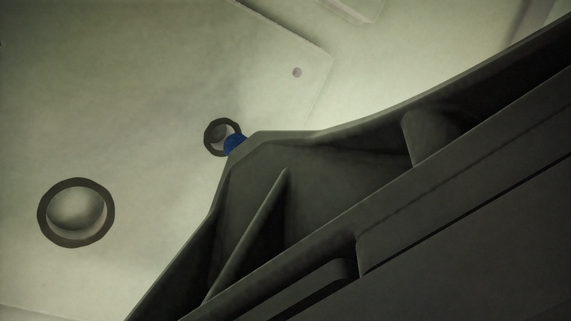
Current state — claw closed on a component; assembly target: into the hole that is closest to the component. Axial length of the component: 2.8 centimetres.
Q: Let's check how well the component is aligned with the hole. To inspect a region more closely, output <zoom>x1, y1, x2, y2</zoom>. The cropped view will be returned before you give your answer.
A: <zoom>180, 90, 280, 190</zoom>
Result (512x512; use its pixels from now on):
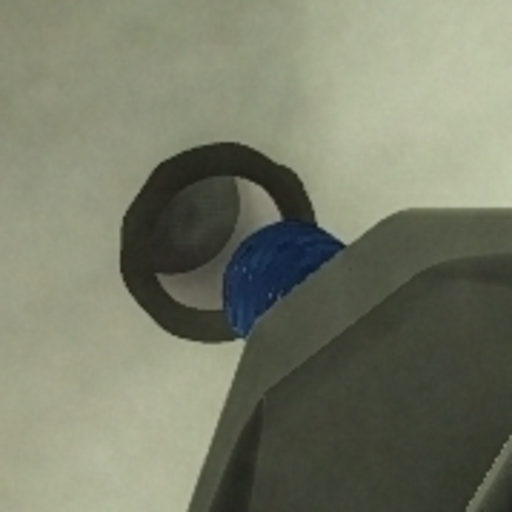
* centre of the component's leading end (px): (283, 284)
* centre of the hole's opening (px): (220, 245)
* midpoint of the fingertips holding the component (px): (432, 339)
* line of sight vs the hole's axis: 23 deg
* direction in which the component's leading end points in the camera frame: [-0.39, -0.27, 0.88]
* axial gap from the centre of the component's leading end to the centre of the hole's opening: 5.2 mm
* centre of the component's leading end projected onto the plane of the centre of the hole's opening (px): (256, 263)
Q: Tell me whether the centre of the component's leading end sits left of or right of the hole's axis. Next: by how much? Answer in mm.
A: 2.3 mm right
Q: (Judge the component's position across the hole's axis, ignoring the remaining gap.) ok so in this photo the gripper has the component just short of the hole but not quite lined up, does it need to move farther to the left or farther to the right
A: farther to the left
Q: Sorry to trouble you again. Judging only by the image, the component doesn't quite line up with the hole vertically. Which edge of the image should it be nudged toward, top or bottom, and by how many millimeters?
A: Top, 1.4 mm
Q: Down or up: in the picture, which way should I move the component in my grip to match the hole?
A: up
